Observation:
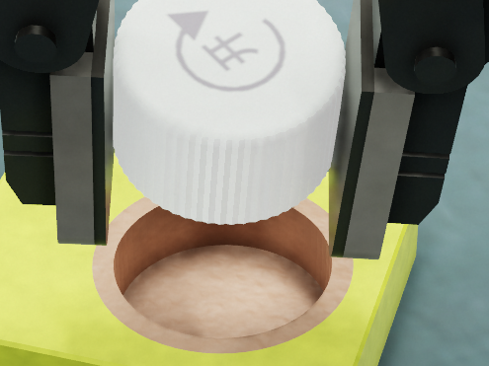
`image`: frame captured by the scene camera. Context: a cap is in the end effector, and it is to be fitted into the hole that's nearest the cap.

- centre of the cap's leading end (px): x=223, y=135
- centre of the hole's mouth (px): x=222, y=262
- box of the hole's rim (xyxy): [113, 191, 331, 337]
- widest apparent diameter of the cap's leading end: 224 px
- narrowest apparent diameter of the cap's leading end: 175 px
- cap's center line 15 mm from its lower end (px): x=229, y=66
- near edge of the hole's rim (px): x=224, y=338
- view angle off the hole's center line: 48°
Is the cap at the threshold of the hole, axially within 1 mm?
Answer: no
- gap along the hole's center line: 24 mm
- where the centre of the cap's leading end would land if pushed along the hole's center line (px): x=226, y=261
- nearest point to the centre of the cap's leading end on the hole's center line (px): x=220, y=135
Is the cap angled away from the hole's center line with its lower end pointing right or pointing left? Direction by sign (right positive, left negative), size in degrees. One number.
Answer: -3
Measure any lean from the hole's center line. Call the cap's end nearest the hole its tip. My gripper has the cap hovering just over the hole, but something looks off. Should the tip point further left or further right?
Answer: Further right.
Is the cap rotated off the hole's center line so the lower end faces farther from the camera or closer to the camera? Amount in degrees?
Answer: farther, 13°
